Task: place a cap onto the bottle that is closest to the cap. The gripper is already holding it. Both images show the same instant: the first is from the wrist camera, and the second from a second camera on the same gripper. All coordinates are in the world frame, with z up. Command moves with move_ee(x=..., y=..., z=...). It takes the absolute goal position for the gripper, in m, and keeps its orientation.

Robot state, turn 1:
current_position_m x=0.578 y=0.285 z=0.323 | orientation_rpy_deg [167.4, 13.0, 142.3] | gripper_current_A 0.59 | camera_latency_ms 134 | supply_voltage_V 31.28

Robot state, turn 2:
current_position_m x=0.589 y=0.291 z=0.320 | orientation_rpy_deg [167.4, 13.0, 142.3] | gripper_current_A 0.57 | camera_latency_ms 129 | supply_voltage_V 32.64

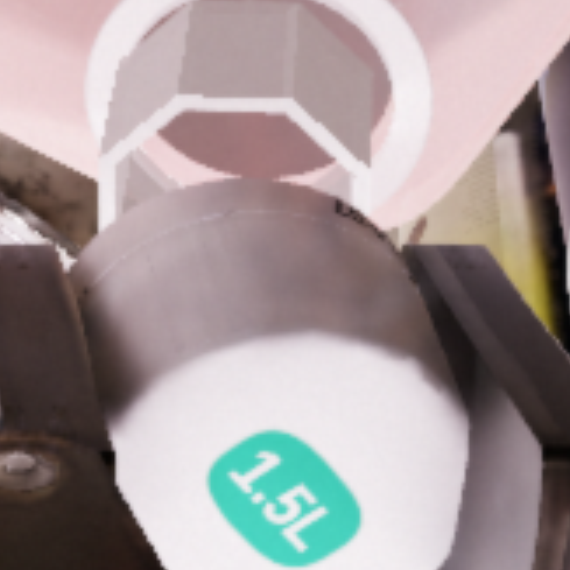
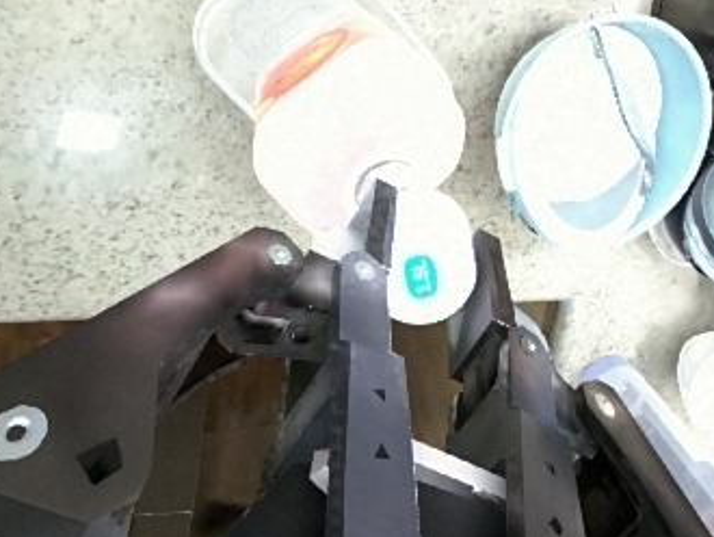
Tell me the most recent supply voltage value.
32.64 V

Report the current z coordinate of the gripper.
0.320

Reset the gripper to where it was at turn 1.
move_ee(x=0.578, y=0.285, z=0.323)

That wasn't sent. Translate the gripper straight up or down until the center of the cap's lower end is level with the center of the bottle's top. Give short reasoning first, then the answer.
Now at x=0.589 y=0.291 z=0.320
Move by x=0.000 y=0.000 z=-0.015
x: 0.589 + 0.000 = 0.589
y: 0.291 + 0.000 = 0.291
z: 0.320 - 0.015 = 0.305
Final answer: move_ee(x=0.589, y=0.291, z=0.305)
